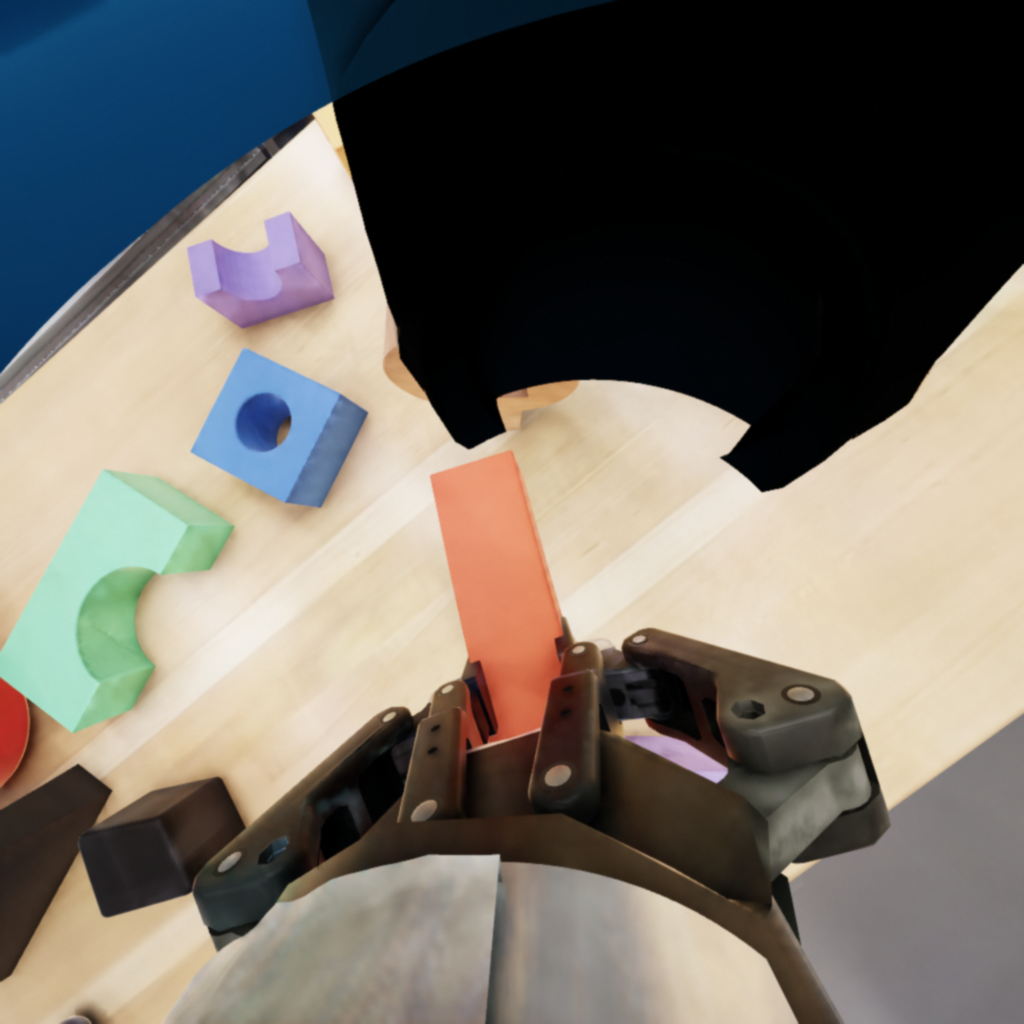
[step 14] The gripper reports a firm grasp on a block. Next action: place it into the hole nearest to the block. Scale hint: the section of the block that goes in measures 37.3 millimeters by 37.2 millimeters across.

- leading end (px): (480, 475)
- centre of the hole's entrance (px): (482, 382)
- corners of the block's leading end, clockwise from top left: (428, 474), (512, 448), (523, 476), (454, 497)
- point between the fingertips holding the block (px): (526, 649)
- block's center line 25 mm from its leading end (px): (493, 526)
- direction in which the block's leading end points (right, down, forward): [-0.25, -0.93, 0.26]
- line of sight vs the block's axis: 69°
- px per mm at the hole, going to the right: 2.2
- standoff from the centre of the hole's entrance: 43.3 mm
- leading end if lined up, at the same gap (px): (478, 474)
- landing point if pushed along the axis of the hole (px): (484, 384)
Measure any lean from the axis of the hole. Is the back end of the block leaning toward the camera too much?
Yes
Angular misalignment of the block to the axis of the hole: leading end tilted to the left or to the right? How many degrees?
16° left
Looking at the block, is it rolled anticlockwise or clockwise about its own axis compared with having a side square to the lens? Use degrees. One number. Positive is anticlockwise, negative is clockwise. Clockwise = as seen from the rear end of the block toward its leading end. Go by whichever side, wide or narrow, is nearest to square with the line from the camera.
8
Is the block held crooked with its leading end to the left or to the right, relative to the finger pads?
right
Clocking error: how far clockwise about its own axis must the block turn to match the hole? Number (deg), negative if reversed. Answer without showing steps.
1
